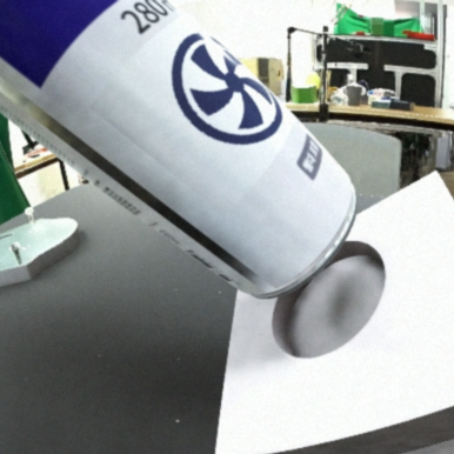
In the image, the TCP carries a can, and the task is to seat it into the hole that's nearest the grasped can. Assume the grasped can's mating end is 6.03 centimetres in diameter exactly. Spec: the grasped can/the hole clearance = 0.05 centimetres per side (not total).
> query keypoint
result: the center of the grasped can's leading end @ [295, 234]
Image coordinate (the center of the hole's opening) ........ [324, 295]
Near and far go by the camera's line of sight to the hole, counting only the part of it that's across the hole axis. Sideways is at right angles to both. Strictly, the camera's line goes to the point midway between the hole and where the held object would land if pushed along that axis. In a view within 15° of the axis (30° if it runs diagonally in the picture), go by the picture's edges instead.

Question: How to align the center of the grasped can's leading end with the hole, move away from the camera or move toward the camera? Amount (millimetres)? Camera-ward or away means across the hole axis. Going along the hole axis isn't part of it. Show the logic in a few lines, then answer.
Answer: Leading end at [295, 234], hole at [324, 295]
Gap along the axis ≈ 33.5 mm
Pushed straight in, it lands at [342, 281]
Its miss has a component of 3.6 px toward the camera
Scale that way ≈ 1.45 px/mm
Offset = 3.6 / 1.45 = 2.5 mm
=> Away, 2.5 mm

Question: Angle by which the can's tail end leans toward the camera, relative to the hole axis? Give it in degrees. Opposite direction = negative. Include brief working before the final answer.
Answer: If it were straight, the can would be seen about 60° from end-on
It's seen about 60° from end-on
Its tail end leans 60 - 60 = 0°
=> 0

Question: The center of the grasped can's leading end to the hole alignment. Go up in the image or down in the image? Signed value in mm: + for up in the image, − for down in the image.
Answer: -10.2

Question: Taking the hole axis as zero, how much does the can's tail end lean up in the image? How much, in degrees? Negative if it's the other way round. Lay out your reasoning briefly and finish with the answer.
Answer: Leading end at [295, 234]
50 mm back along its center line: [198, 148]
If it were straight, that would be at [202, 144]
The difference has a component of 5.7 px down in the image
At about 3.01 px/mm, that's 5.7 / 3.01 = 1.9 mm
Its tail end leans asin(1.9 / 50) = 2° that way, so its leading end points up in the image
=> -2

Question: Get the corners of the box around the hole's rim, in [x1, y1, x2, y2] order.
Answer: [272, 240, 385, 358]

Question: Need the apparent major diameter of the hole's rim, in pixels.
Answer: 137 px

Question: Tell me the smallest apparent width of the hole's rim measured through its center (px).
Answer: 88 px

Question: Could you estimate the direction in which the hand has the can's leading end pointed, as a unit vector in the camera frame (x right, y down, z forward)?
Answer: [0.66, 0.52, 0.54]
